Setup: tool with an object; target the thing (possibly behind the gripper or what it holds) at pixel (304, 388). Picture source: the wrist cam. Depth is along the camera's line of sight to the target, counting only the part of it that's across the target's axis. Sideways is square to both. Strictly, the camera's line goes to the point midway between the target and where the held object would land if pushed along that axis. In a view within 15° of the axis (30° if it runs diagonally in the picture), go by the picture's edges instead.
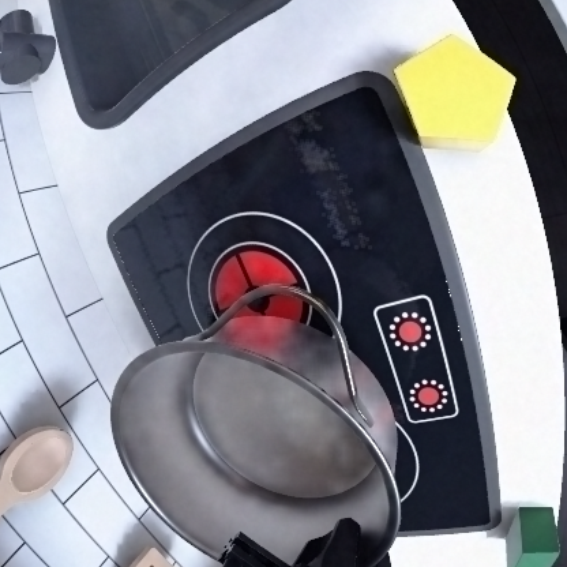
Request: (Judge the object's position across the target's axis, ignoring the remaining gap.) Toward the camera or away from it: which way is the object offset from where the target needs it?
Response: Toward
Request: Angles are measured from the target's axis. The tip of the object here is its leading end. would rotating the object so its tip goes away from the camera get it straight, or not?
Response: no
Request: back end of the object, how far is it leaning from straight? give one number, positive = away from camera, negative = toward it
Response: -5°
